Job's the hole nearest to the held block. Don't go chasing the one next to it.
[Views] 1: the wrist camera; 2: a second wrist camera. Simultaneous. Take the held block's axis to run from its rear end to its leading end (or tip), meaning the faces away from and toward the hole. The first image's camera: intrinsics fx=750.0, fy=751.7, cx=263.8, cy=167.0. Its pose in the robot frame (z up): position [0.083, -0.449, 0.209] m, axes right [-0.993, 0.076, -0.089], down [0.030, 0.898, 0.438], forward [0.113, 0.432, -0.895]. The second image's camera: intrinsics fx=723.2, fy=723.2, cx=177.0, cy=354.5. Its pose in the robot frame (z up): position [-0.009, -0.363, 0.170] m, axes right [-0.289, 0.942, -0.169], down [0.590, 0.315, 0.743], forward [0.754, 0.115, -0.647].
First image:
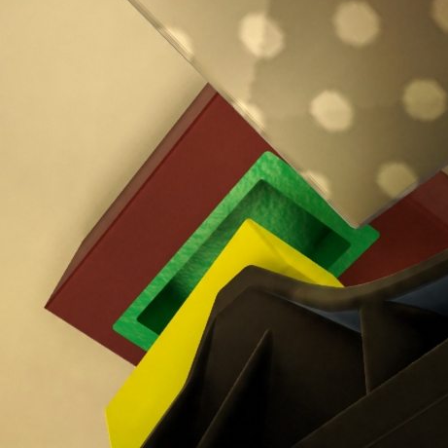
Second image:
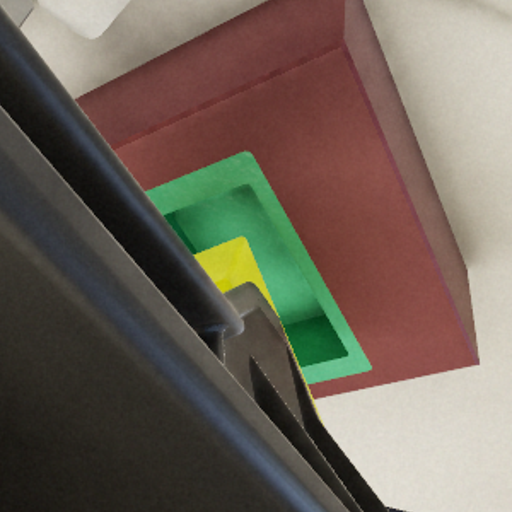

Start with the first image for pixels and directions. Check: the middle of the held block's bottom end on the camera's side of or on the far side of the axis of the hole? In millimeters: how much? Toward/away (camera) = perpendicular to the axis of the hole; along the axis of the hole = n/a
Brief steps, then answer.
The first image: leading end at (221, 340), hole at (239, 283)
The second image: leading end at (234, 371), hole at (247, 294)
Let g be the gap along the axis, d the offset away from the first image's camera, and s the offset to the right in the first image
s ≈ -1.5 mm
In the first image it looks 14.6 mm out along the axis: 0.58 g + 0.81 d + 0.01 s = 14.6
In the second image it looks -0.3 mm across the axis (right is positive): 0.86 d + 0.5 s = -0.3
Solving: g = 24.5 mm, d = 0.5 mm
Answer: Far side, 0.5 mm

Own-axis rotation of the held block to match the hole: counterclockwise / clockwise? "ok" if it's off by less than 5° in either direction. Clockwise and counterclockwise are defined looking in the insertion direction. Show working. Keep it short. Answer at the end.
Across its leading end, its midline runs from (151, 434) to (291, 246)
Matched to the hole, that would run from (154, 435) to (288, 244)
So it's rolled about 2° clockwise
Answer: ok

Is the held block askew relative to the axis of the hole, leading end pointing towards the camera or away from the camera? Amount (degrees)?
Away, 15°

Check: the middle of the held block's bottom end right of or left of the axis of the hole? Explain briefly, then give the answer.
Leading end at (221, 340), hole at (239, 283)
Gap along the axis ≈ 24.4 mm
Pushed straight in, it lands at (233, 284)
Its miss has a component of 5.4 px left
Scale that way ≈ 3.6 px/mm
Offset = 5.4 / 3.6 = 1.5 mm
Answer: Left

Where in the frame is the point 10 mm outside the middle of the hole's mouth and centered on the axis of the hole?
(234, 305)

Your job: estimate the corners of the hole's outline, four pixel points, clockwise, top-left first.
(261, 177), (352, 244), (220, 375), (134, 319)

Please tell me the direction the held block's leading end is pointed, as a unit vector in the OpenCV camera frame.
[-0.29, -0.26, 0.92]

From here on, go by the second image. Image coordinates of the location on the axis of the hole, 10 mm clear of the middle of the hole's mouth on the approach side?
(243, 323)

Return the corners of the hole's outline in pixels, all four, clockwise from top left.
(133, 226), (249, 182), (350, 355), (247, 380)

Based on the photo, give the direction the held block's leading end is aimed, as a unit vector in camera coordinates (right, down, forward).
[0.18, -0.41, 0.90]

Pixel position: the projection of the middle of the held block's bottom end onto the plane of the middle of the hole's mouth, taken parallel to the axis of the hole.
(246, 299)
